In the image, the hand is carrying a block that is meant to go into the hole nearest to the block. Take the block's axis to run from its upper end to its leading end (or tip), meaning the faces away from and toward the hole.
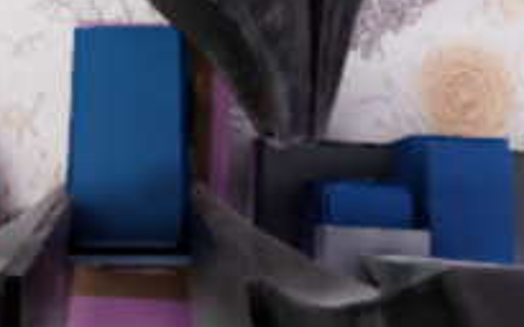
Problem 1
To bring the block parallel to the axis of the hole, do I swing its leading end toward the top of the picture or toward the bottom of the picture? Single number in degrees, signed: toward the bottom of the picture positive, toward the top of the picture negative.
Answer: -10
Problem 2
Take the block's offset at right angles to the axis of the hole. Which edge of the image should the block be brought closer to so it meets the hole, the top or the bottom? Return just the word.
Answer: bottom
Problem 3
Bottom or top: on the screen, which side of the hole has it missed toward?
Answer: top
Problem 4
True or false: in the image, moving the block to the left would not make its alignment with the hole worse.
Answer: False
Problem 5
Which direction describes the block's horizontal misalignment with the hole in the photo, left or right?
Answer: Left
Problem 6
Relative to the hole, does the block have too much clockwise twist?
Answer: No.
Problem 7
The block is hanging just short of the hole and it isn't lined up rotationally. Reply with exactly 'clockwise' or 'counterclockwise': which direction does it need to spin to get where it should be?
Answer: clockwise
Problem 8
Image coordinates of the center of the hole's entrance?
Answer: (143, 166)
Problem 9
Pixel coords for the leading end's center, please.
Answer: (131, 157)
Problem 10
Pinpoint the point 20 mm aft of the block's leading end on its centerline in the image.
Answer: (129, 132)
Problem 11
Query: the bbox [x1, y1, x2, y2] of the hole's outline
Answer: [83, 62, 200, 274]
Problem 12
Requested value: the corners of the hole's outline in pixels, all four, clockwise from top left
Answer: (96, 62), (200, 67), (193, 274), (83, 269)
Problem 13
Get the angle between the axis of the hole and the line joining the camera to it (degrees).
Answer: 7°
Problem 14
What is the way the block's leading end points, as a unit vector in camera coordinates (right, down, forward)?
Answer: [0.02, 0.29, 0.96]
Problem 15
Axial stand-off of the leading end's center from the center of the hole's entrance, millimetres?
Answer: Can't tell exactly from nearly end-on: about 6 to 23 mm. A side view would settle it.
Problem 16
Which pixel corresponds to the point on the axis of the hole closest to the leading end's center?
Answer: (143, 162)
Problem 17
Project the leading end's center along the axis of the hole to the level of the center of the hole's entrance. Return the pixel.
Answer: (131, 161)
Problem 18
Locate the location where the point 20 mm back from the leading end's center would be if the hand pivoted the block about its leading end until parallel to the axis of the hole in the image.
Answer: (130, 145)
